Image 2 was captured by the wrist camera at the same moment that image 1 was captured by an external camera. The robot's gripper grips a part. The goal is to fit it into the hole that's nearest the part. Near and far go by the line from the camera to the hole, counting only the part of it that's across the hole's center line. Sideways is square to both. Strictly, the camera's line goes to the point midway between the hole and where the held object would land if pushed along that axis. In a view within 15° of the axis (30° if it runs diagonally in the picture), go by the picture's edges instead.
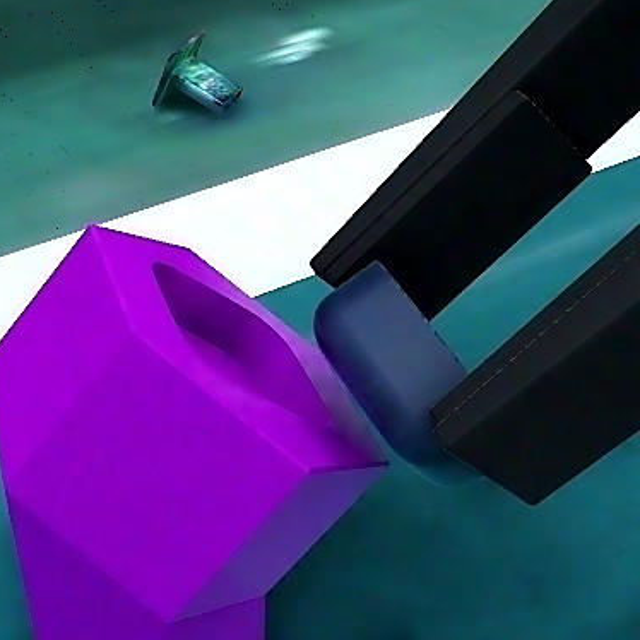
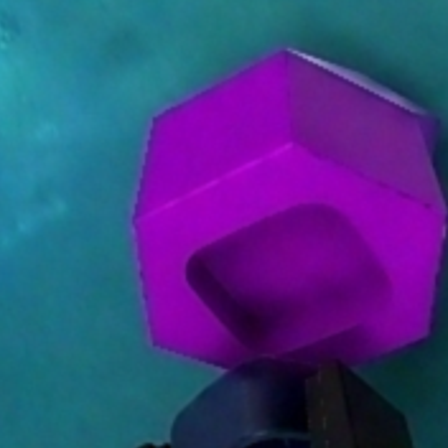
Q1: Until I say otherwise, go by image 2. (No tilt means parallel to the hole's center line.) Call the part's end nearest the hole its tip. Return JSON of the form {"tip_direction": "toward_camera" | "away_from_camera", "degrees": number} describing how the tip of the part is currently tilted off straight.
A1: {"tip_direction": "toward_camera", "degrees": 14}
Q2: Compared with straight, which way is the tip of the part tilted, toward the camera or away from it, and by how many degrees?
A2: Toward the camera, 14°
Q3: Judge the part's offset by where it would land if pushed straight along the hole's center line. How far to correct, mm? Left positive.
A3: -5.5 mm
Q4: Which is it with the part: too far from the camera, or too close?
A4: Too far from the camera, 21.3 mm.
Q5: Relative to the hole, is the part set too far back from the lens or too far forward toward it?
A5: Too far back from the lens, 21.3 mm.
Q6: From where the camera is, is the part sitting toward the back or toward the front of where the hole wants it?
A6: back
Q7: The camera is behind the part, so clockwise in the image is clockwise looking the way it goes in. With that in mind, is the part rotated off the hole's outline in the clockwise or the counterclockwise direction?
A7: It's rotated off in the counterclockwise direction.
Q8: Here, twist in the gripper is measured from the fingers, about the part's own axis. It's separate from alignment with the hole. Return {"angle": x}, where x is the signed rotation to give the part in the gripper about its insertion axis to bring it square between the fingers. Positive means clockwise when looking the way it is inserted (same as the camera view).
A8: {"angle": 21}
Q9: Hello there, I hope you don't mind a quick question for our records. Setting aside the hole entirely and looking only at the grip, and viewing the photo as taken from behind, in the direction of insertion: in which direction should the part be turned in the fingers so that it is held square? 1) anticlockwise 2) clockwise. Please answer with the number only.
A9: 2
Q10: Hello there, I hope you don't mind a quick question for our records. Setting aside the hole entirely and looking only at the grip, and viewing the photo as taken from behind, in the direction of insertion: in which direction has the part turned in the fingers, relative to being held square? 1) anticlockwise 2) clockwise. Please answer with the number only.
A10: 1
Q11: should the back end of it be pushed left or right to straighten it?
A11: left
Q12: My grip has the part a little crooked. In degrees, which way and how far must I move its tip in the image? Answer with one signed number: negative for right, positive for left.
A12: -8°
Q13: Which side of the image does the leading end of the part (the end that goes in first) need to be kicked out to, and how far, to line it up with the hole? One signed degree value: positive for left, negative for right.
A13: -8°
